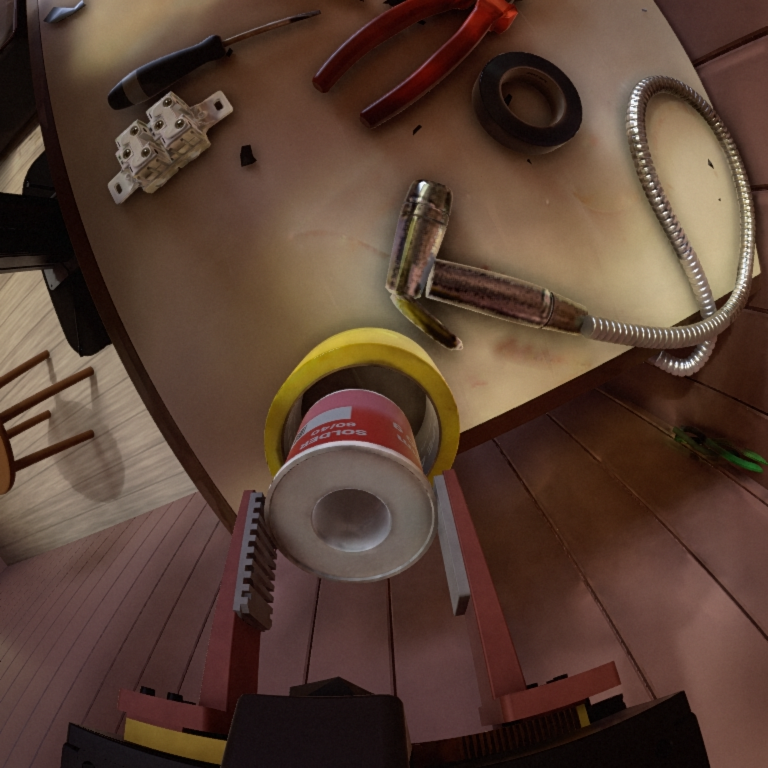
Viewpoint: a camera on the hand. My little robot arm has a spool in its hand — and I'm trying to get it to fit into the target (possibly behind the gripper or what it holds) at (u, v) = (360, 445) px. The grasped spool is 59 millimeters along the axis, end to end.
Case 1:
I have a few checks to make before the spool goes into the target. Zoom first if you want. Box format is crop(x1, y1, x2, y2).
crop(180, 260, 520, 600)
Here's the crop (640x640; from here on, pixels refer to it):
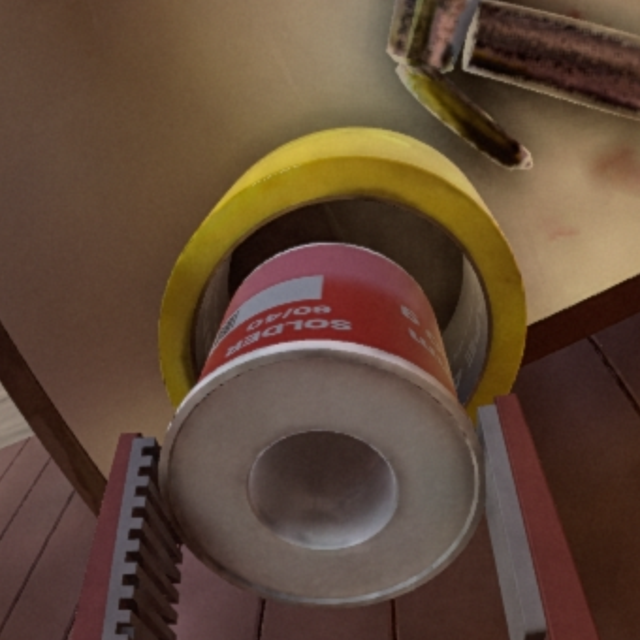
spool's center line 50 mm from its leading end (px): [323, 467]
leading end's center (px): [330, 345]
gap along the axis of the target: 14 mm
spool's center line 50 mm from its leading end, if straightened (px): [317, 466]
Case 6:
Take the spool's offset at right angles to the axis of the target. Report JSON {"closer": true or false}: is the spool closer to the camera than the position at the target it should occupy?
{"closer": true}
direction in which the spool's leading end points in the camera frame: [-0.04, -0.29, 0.96]
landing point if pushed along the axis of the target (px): [332, 321]
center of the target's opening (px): [340, 349]
